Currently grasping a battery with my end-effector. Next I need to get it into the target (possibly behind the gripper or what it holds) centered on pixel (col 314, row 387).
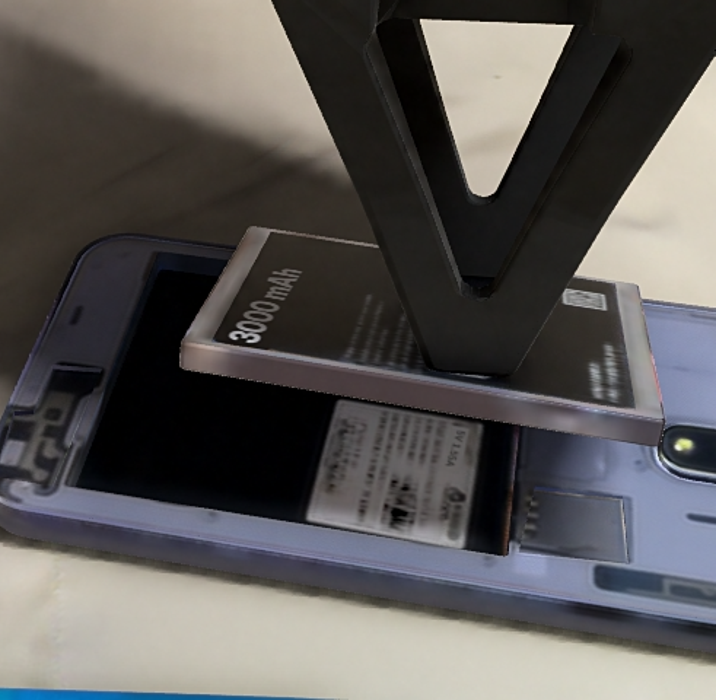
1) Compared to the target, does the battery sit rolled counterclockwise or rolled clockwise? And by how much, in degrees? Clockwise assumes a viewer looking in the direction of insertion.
counterclockwise, 1°

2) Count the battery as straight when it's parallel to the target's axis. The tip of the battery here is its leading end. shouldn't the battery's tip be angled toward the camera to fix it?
no

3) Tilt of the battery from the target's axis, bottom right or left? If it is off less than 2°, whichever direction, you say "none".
left

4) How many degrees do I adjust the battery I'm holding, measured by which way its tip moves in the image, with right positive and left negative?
4°

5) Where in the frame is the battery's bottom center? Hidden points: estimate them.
x=426, y=335

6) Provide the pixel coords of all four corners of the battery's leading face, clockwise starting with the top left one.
x=247, y=247, x=634, y=306, x=660, y=449, x=177, y=369

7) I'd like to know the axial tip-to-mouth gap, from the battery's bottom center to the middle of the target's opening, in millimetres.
15.1 mm

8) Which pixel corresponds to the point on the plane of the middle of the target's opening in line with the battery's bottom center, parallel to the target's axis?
x=420, y=391
